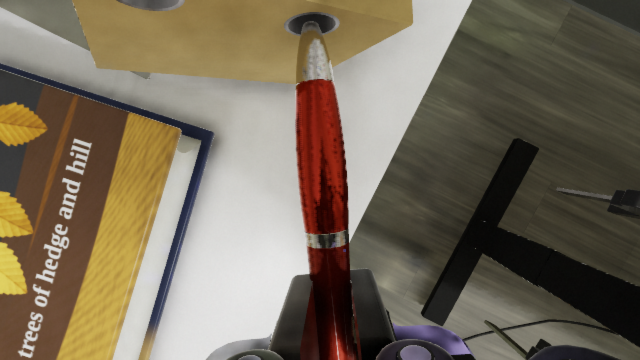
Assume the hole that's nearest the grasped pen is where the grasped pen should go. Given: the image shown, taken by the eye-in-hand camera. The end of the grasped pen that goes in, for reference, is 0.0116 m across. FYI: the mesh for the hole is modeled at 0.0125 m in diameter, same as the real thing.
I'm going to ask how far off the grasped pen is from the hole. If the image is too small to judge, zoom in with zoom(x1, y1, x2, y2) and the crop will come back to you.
zoom(180, 0, 440, 260)
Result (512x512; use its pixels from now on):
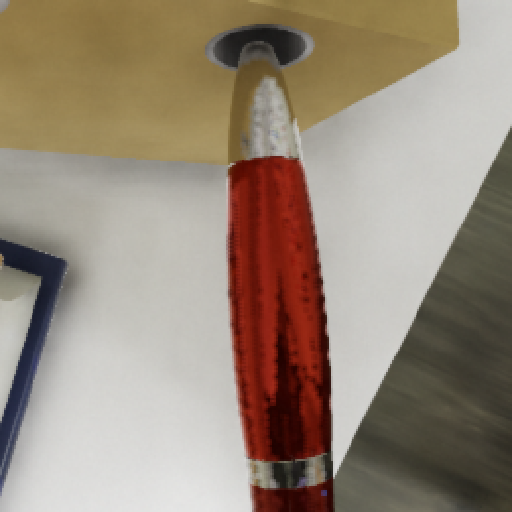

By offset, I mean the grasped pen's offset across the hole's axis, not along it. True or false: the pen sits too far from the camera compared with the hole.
False

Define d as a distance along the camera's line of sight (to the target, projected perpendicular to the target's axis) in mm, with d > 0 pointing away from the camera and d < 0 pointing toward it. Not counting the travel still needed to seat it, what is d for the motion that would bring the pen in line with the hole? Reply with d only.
2.3

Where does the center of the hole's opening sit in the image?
[259, 50]

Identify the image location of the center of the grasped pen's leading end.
[256, 47]

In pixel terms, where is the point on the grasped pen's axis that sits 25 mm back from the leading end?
[272, 242]

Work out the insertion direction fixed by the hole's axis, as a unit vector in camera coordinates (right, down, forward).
[-0.06, -1.00, -0.06]

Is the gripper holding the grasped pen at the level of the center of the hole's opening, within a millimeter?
Yes

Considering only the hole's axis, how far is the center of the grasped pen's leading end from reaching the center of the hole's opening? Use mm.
0.6 mm

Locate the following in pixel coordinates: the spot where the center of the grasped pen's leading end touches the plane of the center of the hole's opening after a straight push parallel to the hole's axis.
[256, 42]
